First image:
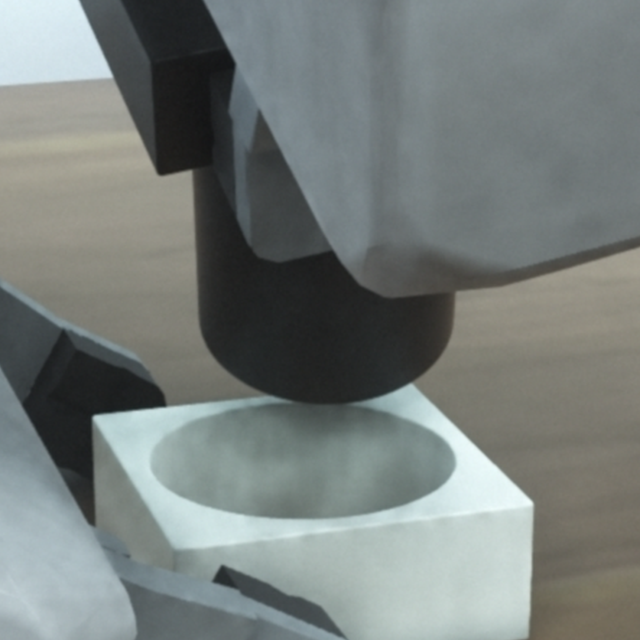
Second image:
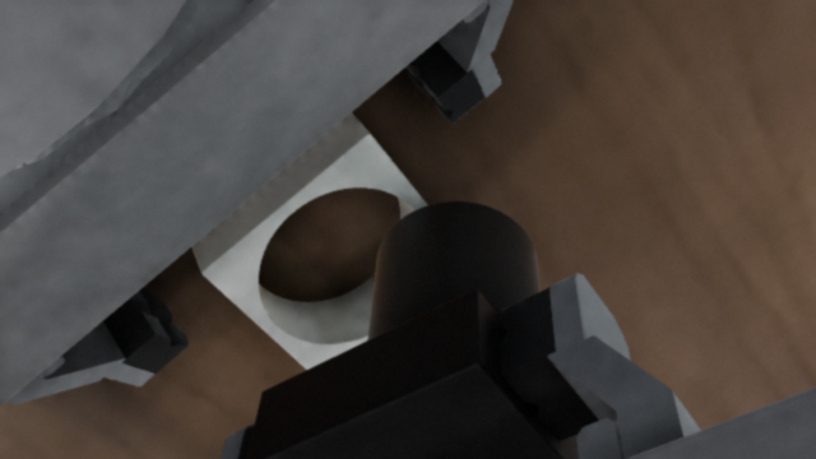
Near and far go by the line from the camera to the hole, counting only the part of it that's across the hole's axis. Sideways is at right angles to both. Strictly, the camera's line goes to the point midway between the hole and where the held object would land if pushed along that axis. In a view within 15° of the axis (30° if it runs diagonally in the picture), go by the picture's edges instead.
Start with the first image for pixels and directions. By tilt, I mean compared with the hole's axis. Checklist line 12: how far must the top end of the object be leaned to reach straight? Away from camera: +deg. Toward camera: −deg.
25°
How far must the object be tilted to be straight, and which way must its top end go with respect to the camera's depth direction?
25 degrees, top end away from the camera
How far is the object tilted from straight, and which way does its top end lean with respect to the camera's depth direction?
25 degrees, top end toward the camera
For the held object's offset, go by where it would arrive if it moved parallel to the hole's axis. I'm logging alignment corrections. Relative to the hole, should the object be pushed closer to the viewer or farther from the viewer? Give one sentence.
It should be pushed closer to the viewer.
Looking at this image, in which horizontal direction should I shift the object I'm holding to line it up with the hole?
To the left.
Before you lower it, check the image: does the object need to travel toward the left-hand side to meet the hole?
Yes
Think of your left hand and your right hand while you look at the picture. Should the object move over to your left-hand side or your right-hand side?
It should move over to the left-hand side.
